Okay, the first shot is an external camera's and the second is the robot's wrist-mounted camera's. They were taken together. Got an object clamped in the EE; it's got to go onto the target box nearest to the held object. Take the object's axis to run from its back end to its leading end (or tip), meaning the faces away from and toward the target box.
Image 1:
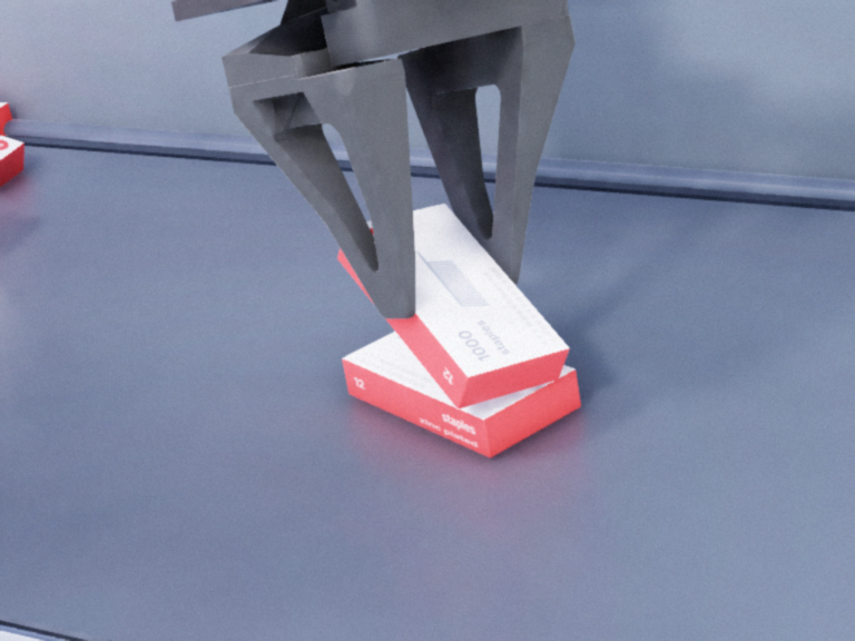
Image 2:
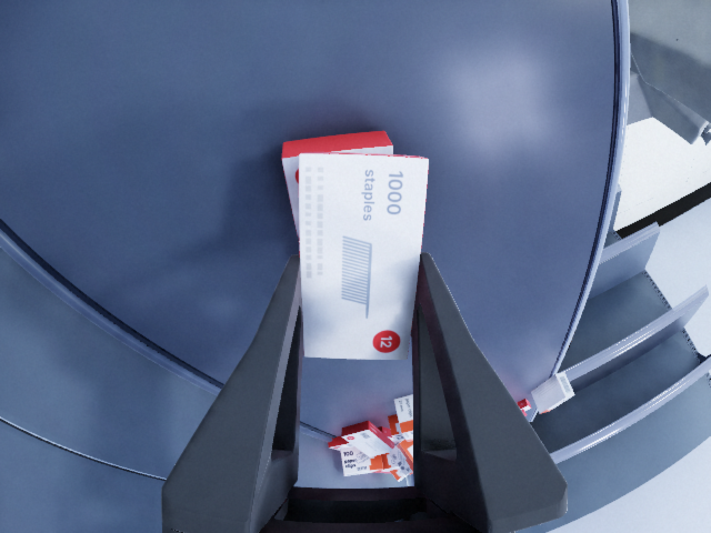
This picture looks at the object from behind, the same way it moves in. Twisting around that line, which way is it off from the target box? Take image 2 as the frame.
Clockwise.

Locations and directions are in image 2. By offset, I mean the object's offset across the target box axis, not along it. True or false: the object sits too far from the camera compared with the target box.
False

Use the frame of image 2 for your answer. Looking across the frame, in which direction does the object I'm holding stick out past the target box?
To the right.

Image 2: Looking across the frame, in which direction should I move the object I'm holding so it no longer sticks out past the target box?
To the left.

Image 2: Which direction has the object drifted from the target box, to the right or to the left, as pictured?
It has drifted to the right.

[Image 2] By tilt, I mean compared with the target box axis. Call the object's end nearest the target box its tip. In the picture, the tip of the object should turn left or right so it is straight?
left

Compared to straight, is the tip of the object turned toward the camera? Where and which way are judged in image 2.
No
